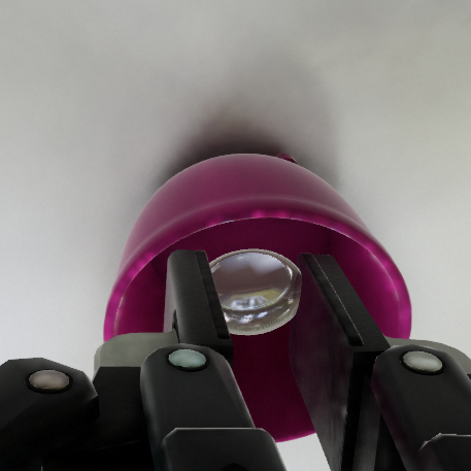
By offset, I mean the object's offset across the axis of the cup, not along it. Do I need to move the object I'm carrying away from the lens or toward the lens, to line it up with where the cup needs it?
I need to move it away from the lens.
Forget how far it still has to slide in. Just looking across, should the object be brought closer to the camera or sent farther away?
farther away
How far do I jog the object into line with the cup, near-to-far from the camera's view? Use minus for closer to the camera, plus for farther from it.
+17 mm
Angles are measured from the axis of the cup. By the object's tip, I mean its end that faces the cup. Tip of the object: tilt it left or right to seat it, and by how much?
Left by 2°
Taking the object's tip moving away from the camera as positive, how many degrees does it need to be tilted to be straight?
8°
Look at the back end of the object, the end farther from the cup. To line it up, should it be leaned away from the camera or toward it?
Toward it
